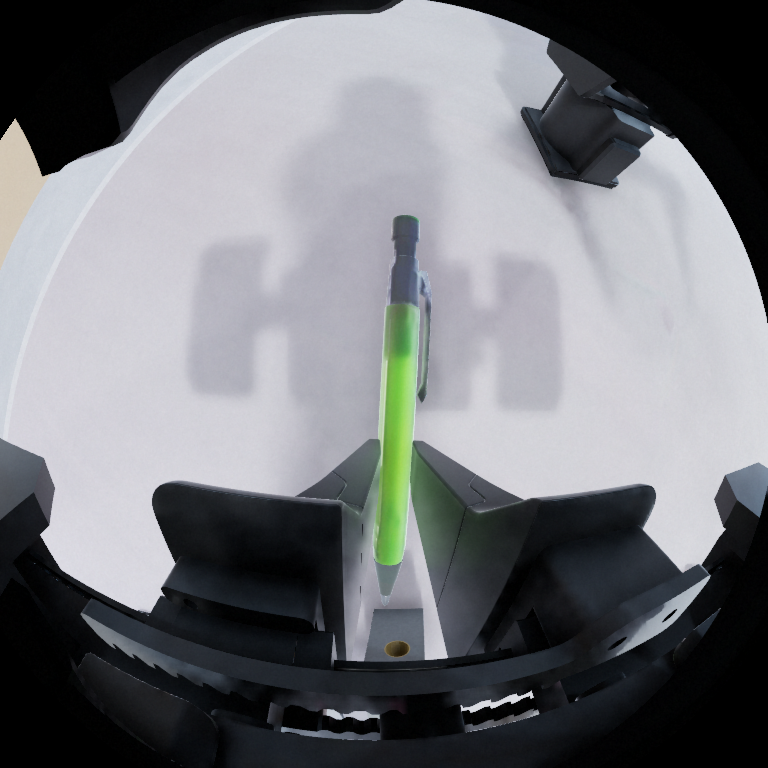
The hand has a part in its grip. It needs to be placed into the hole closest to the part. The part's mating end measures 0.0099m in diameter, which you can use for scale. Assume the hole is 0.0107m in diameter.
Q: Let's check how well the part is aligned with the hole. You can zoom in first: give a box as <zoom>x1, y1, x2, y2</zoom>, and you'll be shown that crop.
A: <zoom>310, 550, 450, 690</zoom>
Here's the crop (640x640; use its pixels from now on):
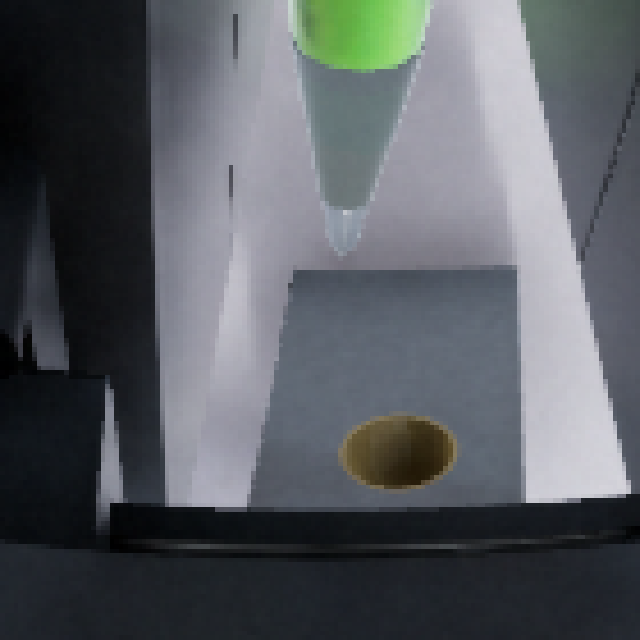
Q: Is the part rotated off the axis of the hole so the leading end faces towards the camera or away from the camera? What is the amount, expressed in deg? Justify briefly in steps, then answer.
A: If it were straight, the part would be seen about 51° from end-on
It's seen about 49° from end-on
Its rear end leans 51 - 49 = 2° towards the camera, so its leading end points away from the camera
=> away, 2 deg
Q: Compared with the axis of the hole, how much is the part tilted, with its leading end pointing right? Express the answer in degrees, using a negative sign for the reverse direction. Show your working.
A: Leading end at (341, 258)
20 mm back along its center line: (353, 92)
If it were straight, that would be at (327, 89)
The difference has a component of 26.0 px right
At about 11.6 px/mm, that's 26.0 / 11.6 = 2.2 mm
Its rear end leans asin(2.2 / 20) = 6° that way, so its leading end points left
=> -6
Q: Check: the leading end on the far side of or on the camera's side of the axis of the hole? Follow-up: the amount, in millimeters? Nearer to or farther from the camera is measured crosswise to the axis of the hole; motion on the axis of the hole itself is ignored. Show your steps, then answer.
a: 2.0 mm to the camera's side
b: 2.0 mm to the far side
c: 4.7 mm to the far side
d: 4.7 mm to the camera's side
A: Leading end at (341, 258), hole at (398, 451)
Gap along the axis ≈ 26.6 mm
Pushed straight in, it lands at (357, 441)
Its miss has a component of 12.9 px away from the camera
Scale that way ≈ 6.5 px/mm
Offset = 12.9 / 6.5 = 2.0 mm
=> b
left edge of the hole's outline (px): (344, 455)
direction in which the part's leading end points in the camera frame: [-0.05, 1.00, 0.01]
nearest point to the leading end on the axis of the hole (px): (386, 267)
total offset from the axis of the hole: 4.4 mm
